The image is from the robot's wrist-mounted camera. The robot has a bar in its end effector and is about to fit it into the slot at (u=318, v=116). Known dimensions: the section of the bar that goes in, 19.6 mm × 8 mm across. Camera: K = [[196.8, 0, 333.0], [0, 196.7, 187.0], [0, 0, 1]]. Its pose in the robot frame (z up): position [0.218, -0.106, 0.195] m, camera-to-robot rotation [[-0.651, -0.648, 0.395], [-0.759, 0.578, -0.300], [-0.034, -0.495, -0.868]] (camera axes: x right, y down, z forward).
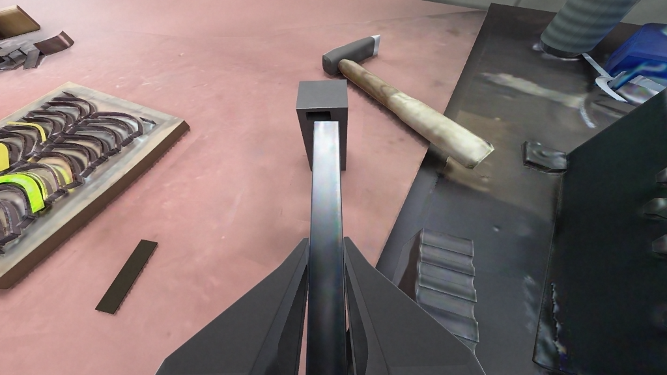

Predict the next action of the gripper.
Tilt the bar's back end 6° toward the viewer, pivoting on its leading end. Roll it 2° anticlockwise, as seen from its back end. Move the bar 7.0 mm to the left and 4.5 mm away from the viewer. Then guide it straight in.
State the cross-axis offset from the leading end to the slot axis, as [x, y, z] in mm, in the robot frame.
[4.8, 5.7, -3.7]
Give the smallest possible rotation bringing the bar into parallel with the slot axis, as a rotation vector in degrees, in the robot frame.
[4, 4, 0]
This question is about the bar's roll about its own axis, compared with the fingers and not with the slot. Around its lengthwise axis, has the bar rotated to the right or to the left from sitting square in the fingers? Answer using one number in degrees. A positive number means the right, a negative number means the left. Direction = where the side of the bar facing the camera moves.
0
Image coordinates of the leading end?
(326, 124)
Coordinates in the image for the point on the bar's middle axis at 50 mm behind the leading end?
(326, 181)
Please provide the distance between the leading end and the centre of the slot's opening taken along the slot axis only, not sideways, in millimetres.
13.8 mm
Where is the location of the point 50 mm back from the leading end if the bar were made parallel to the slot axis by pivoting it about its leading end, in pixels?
(325, 177)
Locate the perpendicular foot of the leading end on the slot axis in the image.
(317, 127)
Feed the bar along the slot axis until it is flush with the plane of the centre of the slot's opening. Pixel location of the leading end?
(326, 112)
